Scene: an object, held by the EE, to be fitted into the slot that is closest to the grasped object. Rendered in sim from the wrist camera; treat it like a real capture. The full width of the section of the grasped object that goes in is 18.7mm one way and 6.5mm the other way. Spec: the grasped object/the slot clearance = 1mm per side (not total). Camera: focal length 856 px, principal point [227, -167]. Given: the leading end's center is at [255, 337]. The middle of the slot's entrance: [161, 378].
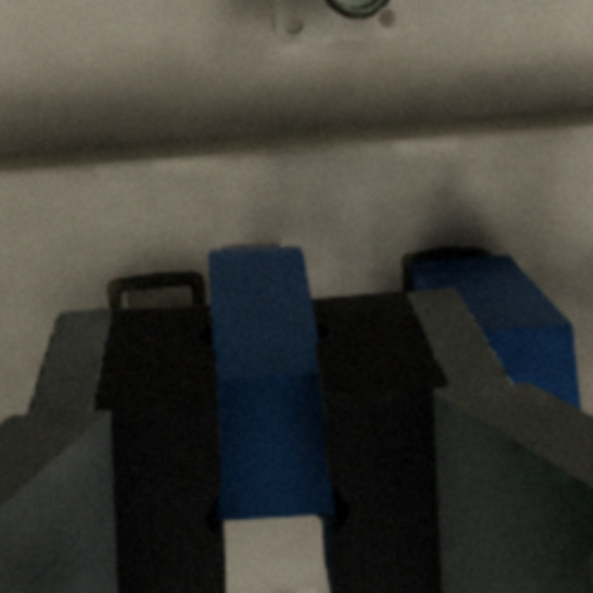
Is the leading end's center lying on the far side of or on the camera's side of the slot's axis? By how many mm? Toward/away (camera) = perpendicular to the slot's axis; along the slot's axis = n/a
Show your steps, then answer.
Leading end at [255, 337], slot at [161, 378]
Gap along the axis ≈ 9.8 mm
Pushed straight in, it lands at [249, 297]
Its miss has a component of 76.8 px towards the camera
Scale that way ≈ 8.8 px/mm
Offset = 76.8 / 8.8 = 8.7 mm
=> 8.7 mm to the camera's side
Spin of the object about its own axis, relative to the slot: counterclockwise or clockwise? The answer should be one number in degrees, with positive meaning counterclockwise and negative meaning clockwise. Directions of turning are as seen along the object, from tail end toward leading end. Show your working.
Across its leading end, its midline runs from [225, 338] to [284, 335]
Matched to the slot, that would run from [225, 339] to [284, 334]
So it's rolled about 2° clockwise
=> -2
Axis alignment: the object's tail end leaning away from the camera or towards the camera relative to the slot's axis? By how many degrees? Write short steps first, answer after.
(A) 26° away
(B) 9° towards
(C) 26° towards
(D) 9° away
If it were straight, the object would be seen about 25° from end-on
It's seen about 16° from end-on
Its tail end leans 25 - 16 = 9° towards the camera, so its leading end points away from the camera
=> B
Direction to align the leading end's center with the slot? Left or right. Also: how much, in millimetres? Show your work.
Leading end at [255, 337], slot at [161, 378]
Gap along the axis ≈ 9.8 mm
Pushed straight in, it lands at [249, 297]
Its miss has a component of 90.2 px right
Scale that way ≈ 8.37 px/mm
Offset = 90.2 / 8.37 = 10.8 mm
=> 10.8 mm left
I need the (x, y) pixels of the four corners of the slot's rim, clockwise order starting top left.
[119, 291], [192, 284], [203, 466], [129, 473]
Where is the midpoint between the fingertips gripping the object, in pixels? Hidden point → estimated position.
[259, 366]
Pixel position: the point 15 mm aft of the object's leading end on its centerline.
[263, 389]
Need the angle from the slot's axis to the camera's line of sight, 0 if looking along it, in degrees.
27
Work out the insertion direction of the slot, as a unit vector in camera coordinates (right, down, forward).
[-0.04, 0.10, 0.99]
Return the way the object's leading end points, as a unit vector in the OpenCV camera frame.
[-0.02, 0.25, 0.97]
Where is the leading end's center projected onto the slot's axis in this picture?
[157, 427]
